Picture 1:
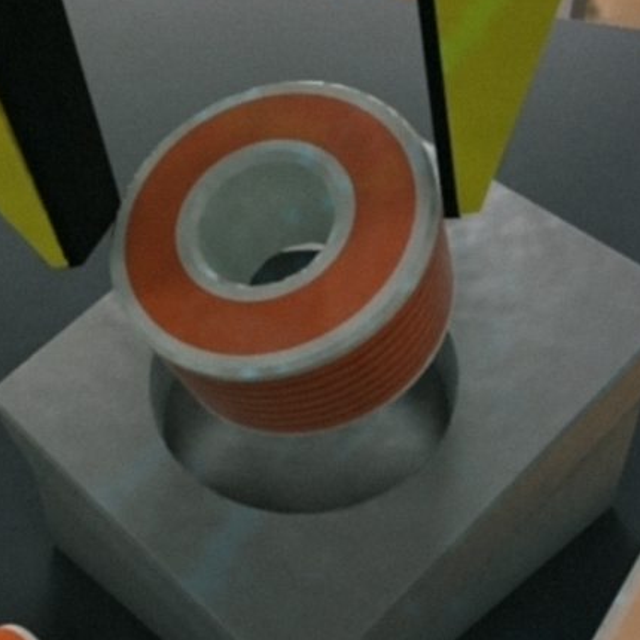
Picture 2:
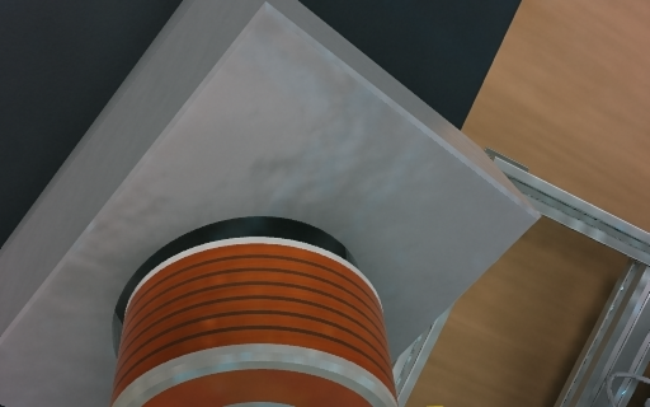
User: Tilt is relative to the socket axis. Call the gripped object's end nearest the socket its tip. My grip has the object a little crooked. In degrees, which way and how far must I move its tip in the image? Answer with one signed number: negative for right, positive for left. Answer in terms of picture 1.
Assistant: 12°
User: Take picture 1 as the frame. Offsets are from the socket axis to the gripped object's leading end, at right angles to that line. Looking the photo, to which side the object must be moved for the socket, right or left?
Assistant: Left
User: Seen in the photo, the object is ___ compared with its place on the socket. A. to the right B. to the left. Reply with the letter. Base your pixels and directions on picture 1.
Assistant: A
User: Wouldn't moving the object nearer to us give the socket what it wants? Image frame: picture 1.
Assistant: Yes
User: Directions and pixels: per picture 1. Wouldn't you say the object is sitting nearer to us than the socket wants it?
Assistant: No
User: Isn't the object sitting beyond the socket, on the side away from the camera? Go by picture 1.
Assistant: Yes
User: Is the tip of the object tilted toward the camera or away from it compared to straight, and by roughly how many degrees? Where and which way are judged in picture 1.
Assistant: Away from the camera, 7°
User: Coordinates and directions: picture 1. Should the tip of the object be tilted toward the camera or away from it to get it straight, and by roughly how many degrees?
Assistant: Toward the camera, 7°
